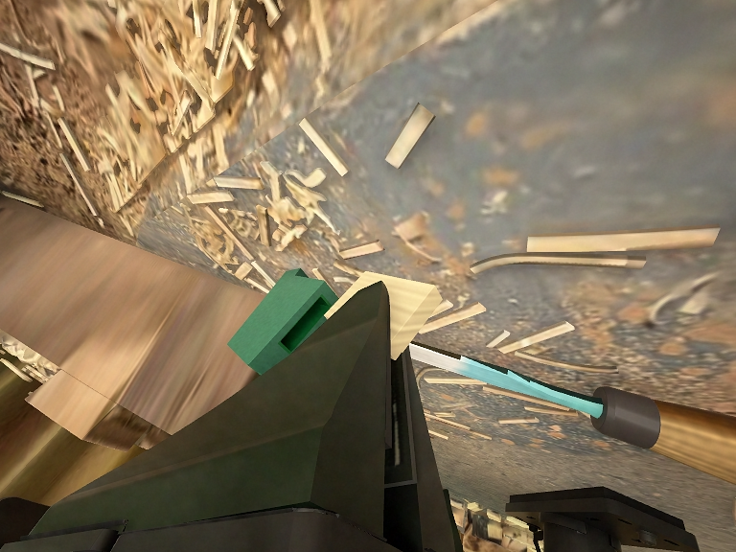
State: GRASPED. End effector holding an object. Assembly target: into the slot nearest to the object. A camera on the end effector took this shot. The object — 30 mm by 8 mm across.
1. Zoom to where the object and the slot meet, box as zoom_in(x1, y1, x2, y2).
zoom_in(220, 120, 470, 370)
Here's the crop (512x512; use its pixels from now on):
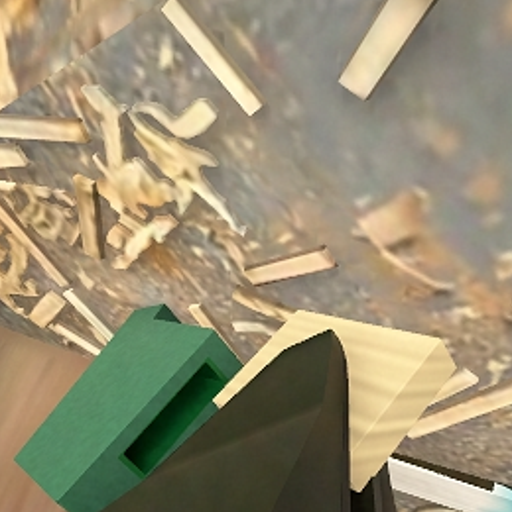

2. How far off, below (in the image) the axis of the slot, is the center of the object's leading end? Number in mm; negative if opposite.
-18.6

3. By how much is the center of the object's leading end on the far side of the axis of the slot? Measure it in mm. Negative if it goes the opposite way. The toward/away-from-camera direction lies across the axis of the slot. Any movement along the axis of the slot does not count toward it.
4.6

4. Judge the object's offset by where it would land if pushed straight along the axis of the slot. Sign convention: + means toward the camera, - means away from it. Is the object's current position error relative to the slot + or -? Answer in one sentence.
The error is -.

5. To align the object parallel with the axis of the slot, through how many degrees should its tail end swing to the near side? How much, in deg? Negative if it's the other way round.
-2

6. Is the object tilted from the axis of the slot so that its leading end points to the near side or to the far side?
Far side

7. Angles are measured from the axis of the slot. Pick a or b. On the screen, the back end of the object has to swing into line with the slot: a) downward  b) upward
b
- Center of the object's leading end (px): (265, 364)
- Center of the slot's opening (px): (176, 416)
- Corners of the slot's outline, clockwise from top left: (205, 361), (224, 382), (145, 475), (122, 454)
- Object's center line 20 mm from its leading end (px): (318, 383)
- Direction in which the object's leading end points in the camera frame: [-0.59, -0.13, 0.79]
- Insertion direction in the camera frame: [-0.65, -0.07, 0.76]
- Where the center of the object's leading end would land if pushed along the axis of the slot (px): (214, 352)
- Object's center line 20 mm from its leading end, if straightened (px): (323, 377)
